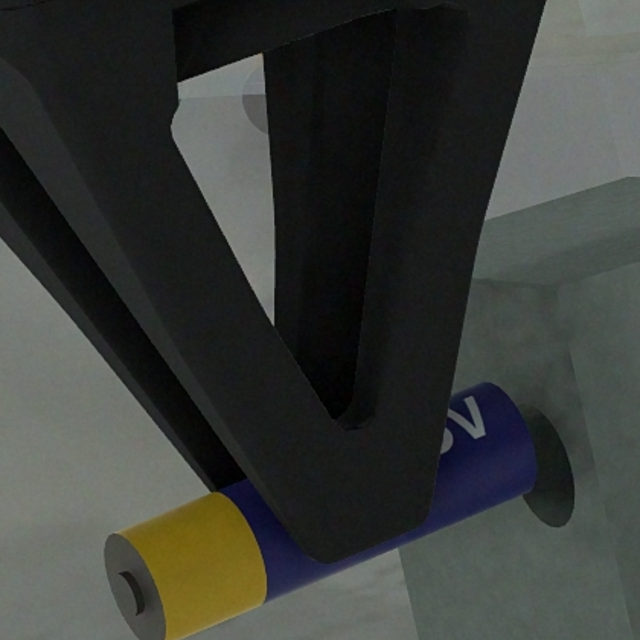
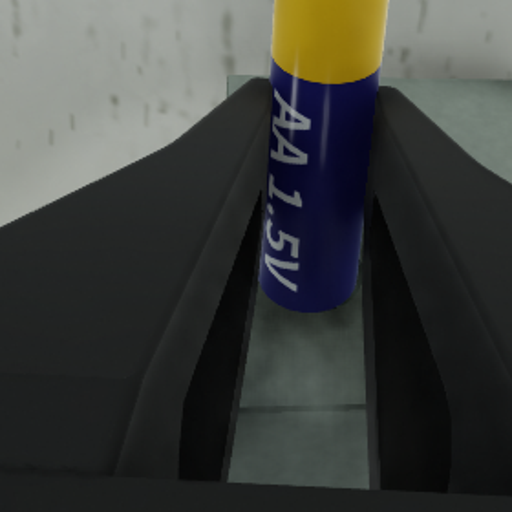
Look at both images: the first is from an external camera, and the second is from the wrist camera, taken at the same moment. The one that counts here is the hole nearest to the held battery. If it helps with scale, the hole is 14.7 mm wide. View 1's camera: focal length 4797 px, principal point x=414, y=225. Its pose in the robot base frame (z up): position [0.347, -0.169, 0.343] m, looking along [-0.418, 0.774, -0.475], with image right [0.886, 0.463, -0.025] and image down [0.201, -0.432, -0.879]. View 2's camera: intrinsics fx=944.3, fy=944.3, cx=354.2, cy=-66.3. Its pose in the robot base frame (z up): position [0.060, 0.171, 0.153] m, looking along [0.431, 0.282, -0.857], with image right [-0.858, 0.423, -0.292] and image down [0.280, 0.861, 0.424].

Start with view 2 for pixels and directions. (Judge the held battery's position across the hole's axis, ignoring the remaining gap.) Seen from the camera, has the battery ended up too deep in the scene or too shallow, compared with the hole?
Too shallow

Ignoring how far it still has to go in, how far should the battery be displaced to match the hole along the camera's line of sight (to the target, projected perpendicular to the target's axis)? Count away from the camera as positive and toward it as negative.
+4.8 mm

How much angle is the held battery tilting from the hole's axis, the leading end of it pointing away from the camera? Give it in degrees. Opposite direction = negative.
-4

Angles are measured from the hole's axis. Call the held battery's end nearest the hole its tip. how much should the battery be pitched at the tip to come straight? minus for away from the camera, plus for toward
-4°
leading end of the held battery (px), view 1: x=506, y=436
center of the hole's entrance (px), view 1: x=540, y=465
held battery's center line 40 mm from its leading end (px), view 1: x=201, y=563
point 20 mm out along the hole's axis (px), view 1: x=388, y=516
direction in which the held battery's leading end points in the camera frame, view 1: [0.84, -0.33, 0.42]
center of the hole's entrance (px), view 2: x=312, y=270
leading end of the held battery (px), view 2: x=307, y=276
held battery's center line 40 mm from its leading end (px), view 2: x=329, y=22
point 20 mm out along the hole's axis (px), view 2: x=322, y=163
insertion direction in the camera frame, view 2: [-0.09, 0.88, 0.47]
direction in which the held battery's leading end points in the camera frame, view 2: [-0.09, 0.91, 0.40]
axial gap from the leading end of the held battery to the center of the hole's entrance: 4.1 mm
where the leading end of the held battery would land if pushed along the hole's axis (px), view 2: x=305, y=297
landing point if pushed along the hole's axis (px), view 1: x=536, y=426
